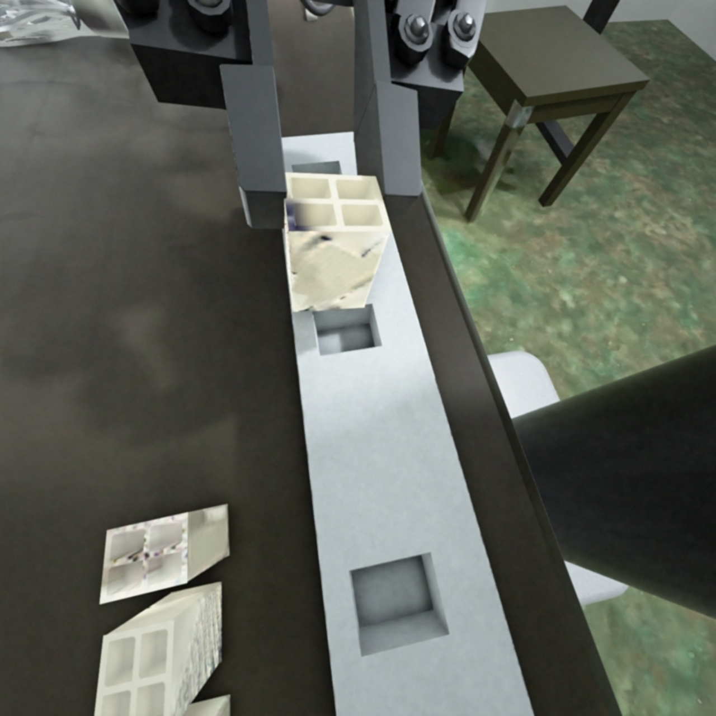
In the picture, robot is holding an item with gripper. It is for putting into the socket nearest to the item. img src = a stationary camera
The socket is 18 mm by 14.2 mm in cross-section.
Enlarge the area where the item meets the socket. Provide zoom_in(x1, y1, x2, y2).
zoom_in(210, 130, 440, 360)
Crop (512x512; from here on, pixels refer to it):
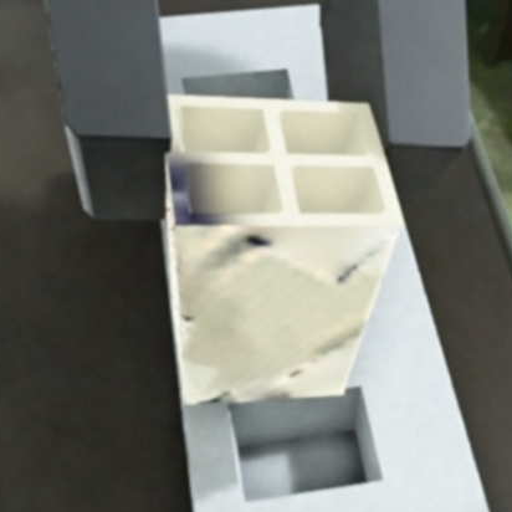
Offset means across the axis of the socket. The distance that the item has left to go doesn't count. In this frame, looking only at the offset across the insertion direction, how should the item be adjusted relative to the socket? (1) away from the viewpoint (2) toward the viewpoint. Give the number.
2
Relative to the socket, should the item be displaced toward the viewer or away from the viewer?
Toward the viewer
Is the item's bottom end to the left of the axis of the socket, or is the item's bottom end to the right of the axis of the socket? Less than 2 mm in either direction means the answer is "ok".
left
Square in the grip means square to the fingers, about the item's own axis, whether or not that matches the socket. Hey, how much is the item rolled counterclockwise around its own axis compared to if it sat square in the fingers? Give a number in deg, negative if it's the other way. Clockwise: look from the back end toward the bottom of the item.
-1
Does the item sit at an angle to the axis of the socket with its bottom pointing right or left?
left
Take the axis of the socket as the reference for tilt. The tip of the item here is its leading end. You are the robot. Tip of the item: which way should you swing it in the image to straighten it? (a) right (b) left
a
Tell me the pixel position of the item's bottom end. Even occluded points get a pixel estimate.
(257, 347)
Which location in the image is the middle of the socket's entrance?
(303, 441)
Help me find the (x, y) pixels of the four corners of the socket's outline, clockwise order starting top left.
(227, 404), (361, 385), (383, 480), (241, 502)
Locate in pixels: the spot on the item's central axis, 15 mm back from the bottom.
(270, 246)
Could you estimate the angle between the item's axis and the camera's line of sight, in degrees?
37
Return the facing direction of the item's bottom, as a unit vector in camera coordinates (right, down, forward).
[-0.17, 0.39, 0.91]
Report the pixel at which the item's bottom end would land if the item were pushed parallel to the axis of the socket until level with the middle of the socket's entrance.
(265, 410)
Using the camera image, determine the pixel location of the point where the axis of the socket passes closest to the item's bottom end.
(303, 381)
